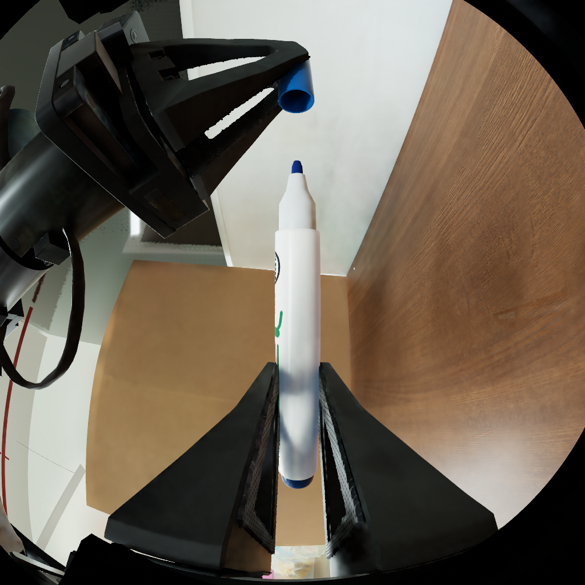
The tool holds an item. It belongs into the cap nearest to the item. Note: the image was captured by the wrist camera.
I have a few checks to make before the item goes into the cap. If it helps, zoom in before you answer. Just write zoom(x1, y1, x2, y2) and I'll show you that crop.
zoom(190, 70, 370, 250)
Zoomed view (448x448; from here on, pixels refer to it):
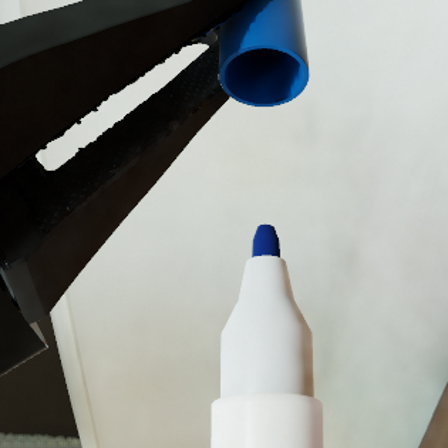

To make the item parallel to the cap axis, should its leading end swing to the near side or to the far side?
Far side

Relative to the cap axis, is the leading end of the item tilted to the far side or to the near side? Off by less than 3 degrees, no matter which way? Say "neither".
Near side

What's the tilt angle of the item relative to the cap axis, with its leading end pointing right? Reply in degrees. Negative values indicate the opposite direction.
1

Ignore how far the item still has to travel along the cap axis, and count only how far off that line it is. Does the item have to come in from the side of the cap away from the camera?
Yes

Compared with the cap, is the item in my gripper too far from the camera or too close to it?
It's too far from the camera.
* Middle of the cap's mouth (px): (264, 77)
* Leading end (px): (265, 223)
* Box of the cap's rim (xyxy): [224, 48, 303, 104]
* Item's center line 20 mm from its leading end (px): (266, 351)
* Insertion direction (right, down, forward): [-0.01, -0.99, 0.14]
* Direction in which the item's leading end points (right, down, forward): [0.00, -1.00, -0.05]
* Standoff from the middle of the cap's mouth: 32 mm
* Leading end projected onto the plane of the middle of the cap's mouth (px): (262, 83)
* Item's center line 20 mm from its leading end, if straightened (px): (268, 341)
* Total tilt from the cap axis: 11 degrees
